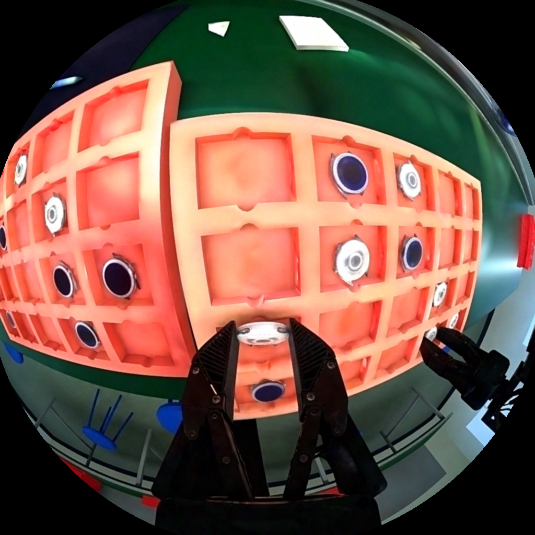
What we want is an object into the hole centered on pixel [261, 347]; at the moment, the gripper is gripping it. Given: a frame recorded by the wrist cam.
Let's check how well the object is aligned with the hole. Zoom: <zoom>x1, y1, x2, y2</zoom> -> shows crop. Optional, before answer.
<zoom>160, 190, 360, 390</zoom>
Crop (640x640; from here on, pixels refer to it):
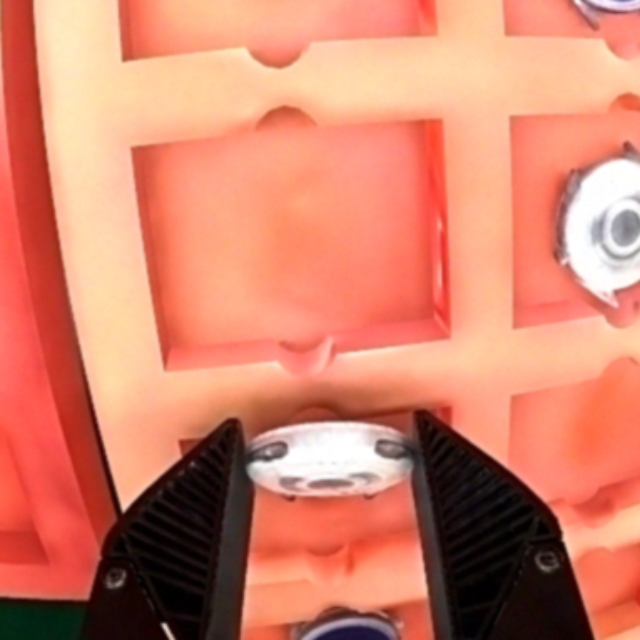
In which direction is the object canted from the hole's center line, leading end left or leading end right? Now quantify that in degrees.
11° right
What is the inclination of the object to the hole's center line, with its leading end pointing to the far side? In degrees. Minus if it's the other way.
-38
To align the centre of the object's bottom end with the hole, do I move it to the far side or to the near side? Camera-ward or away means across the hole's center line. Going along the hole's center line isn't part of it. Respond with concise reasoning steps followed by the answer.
Leading end at (329, 445), hole at (325, 505)
Gap along the axis ≈ 18.0 mm
Pushed straight in, it lands at (320, 411)
Its miss has a component of 93.6 px to the near side
Scale that way ≈ 2.8 px/mm
Offset = 93.6 / 2.8 = 33.4 mm
Answer: far side
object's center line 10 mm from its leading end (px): (330, 483)
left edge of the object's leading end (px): (247, 448)
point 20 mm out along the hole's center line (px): (335, 548)
